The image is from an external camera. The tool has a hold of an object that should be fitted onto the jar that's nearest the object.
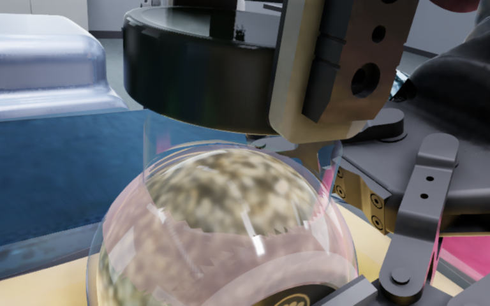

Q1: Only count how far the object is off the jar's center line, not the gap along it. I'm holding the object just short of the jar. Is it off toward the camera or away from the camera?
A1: It's off toward the camera.
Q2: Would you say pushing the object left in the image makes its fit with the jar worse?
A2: Yes
